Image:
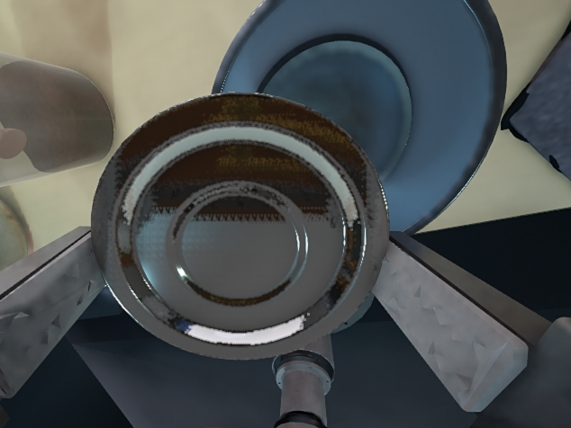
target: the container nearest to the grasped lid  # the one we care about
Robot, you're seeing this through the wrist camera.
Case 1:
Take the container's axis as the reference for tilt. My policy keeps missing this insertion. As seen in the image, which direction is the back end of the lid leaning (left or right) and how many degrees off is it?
Right, 12 degrees
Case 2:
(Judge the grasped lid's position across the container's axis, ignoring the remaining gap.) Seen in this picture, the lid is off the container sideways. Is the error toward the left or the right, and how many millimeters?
Toward the left, 22.3 mm
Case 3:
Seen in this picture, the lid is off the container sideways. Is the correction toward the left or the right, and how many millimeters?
Toward the right, 22.3 mm
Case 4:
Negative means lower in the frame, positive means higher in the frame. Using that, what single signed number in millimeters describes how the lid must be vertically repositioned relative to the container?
+27.2 mm
